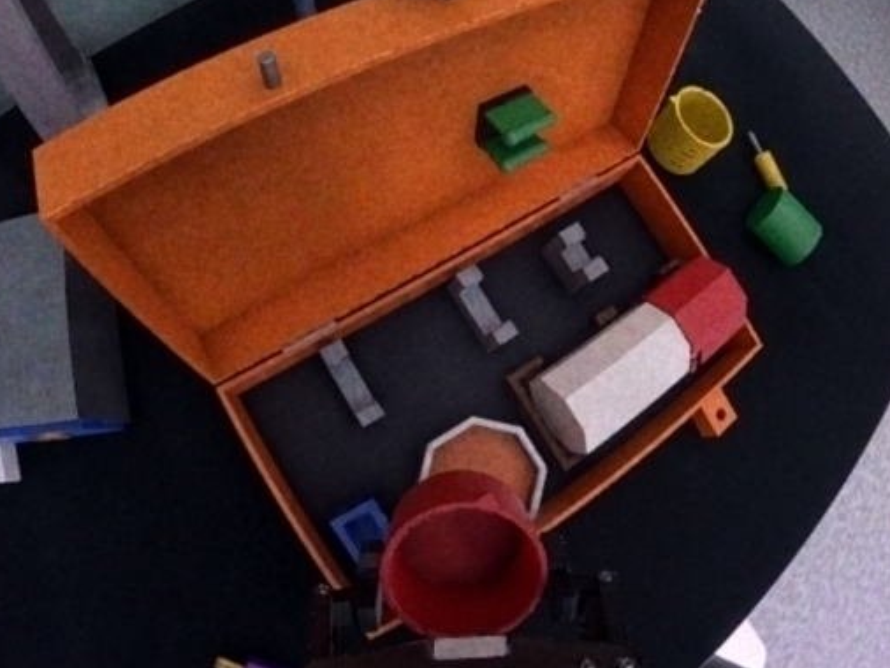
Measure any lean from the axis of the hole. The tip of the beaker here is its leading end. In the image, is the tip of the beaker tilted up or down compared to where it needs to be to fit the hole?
up
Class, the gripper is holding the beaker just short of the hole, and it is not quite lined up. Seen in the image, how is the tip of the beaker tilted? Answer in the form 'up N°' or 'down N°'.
up 10°
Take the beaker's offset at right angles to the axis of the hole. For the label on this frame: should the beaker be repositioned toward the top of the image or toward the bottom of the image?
Top
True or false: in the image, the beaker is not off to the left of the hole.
False
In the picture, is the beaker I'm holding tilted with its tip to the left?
No
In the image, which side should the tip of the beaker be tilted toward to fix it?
Left
